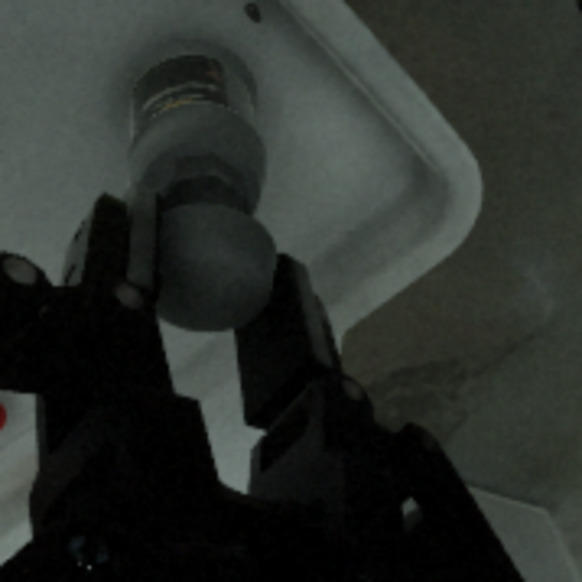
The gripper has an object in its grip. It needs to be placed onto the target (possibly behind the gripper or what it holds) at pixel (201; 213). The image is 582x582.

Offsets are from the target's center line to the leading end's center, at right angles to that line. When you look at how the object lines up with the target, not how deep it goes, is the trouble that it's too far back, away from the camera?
No
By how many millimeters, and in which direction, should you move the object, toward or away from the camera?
1.8 mm away from the camera
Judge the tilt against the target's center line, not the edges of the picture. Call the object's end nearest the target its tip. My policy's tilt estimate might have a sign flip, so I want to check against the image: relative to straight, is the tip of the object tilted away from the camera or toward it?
The tip is tilted toward the camera.
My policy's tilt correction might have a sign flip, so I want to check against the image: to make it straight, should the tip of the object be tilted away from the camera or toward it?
The tip should be tilted away from the camera.
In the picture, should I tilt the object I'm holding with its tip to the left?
Yes
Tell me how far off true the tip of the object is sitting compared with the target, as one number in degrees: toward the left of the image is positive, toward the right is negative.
-8°
